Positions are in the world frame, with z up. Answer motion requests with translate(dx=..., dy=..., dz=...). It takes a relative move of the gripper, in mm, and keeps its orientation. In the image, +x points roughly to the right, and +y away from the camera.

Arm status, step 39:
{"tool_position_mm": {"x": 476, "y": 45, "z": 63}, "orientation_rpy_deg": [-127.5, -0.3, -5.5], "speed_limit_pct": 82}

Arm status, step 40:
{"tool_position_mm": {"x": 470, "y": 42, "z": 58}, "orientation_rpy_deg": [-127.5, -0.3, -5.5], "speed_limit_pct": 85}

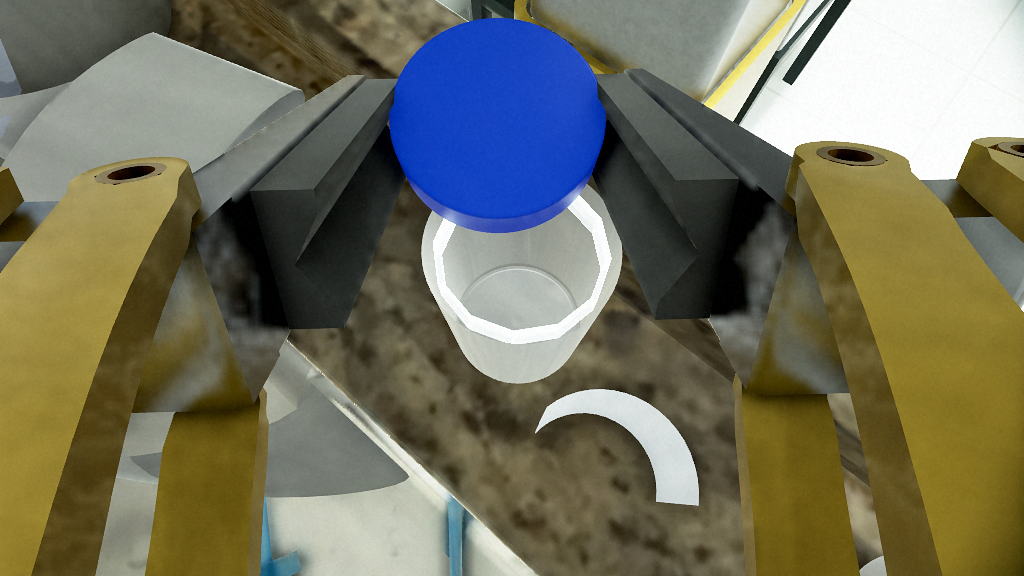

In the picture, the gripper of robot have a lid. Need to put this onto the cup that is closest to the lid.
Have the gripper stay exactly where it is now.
translate(dx=0, dy=0, dz=0)

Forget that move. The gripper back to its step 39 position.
translate(dx=6, dy=3, dz=5)

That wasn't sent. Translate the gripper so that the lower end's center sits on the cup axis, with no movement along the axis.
translate(dx=2, dy=-26, dz=0)
